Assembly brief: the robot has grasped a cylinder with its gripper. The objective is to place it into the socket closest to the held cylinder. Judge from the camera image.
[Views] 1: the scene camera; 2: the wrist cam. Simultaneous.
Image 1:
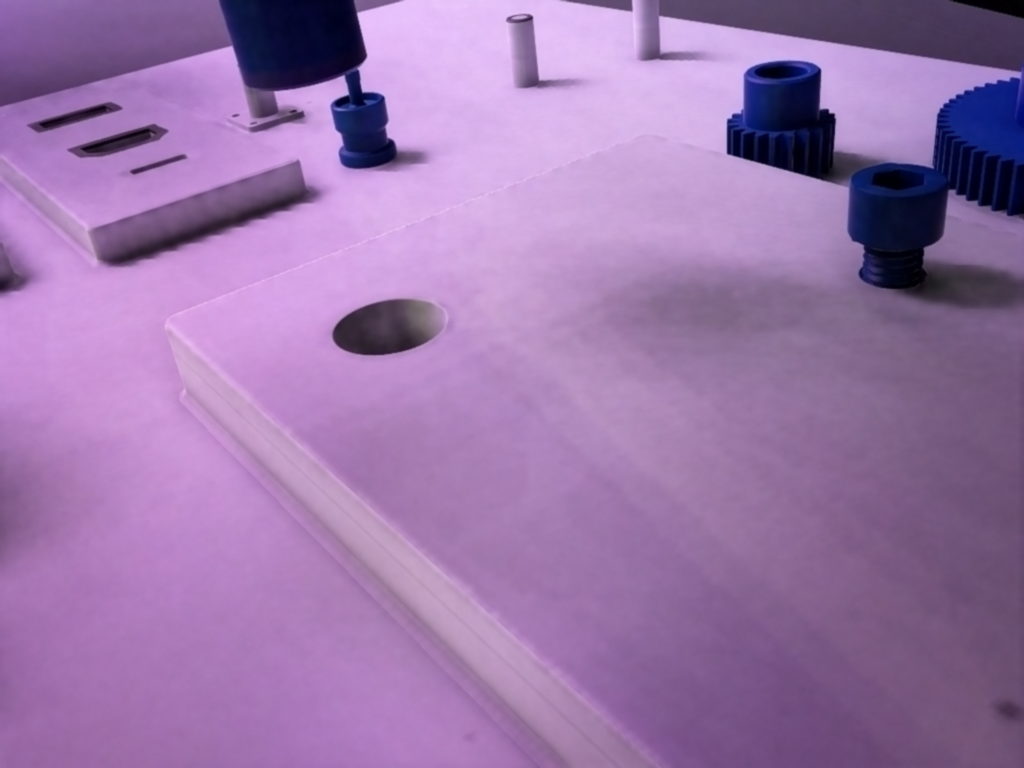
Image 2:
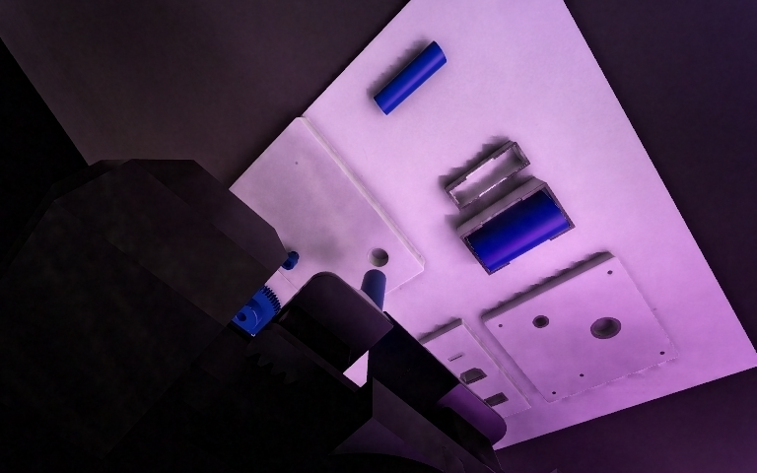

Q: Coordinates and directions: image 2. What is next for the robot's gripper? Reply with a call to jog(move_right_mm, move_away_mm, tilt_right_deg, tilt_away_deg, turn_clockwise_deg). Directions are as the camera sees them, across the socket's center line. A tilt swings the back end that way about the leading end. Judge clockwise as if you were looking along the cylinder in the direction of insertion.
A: jog(-2.7, 3.3, -3, 1, 0)

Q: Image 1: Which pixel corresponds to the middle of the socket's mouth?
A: [390, 325]

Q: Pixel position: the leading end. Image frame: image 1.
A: [306, 72]

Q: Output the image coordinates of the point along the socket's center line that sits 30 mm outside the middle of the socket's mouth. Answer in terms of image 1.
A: [350, 126]

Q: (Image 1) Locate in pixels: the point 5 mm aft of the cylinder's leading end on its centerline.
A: [295, 31]

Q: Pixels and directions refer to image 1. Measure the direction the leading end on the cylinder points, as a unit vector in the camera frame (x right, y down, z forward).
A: [0.17, 0.84, 0.52]

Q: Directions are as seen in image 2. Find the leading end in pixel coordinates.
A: [375, 279]

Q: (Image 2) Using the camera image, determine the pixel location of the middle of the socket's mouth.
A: [378, 257]

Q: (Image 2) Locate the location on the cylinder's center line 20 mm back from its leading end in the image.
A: [371, 295]

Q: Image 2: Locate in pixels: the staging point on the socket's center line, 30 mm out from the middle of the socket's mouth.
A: [371, 275]

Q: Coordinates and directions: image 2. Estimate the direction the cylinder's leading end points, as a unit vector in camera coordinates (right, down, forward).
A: [0.09, -0.37, 0.92]

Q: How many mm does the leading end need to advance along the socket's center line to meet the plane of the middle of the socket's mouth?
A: 38.2 mm

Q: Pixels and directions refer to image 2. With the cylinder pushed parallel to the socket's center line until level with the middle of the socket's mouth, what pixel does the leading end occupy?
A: [382, 255]

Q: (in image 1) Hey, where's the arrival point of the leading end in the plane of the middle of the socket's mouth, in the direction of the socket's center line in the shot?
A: [363, 334]
